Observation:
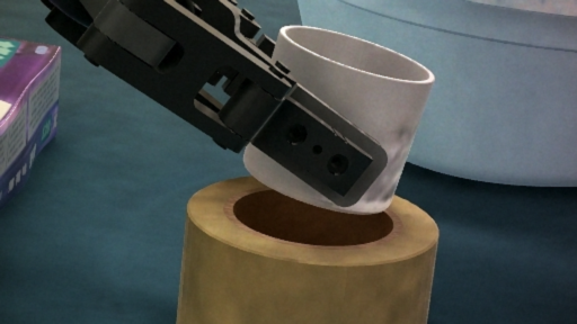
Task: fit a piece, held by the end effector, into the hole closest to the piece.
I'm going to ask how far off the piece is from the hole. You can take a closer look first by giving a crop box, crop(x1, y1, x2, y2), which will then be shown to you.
crop(160, 0, 480, 320)
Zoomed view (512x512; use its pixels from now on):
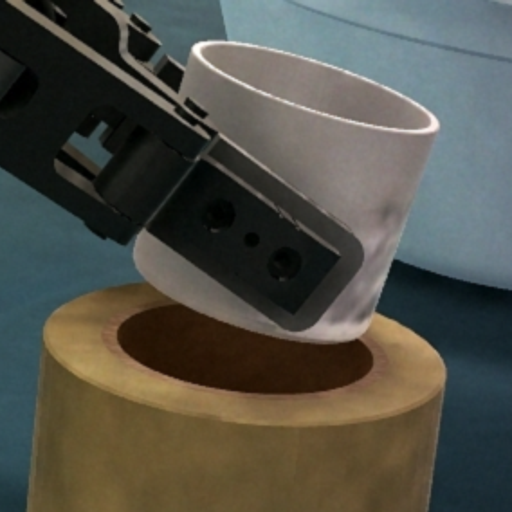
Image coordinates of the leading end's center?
[247, 298]
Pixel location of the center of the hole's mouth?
[245, 346]
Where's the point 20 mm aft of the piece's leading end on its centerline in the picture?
[278, 204]
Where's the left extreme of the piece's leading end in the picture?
[131, 262]
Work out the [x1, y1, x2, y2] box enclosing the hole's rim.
[116, 302, 373, 394]
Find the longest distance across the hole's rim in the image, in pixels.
258
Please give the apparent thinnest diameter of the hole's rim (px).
88
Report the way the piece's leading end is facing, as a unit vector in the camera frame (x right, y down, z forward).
[-0.29, 0.92, 0.25]
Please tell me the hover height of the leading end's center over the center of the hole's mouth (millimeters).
8.1
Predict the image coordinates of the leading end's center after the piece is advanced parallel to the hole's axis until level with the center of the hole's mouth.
[243, 337]
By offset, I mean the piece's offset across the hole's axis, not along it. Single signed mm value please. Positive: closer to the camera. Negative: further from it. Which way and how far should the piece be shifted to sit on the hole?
5.3
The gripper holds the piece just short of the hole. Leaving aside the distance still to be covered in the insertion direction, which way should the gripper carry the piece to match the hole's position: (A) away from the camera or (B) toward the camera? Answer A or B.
B
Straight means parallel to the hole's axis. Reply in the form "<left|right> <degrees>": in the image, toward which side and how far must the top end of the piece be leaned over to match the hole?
left 11
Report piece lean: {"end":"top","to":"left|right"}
{"end":"top","to":"right"}
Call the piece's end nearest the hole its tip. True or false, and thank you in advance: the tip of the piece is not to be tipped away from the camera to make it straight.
False
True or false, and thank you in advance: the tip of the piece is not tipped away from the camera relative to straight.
True
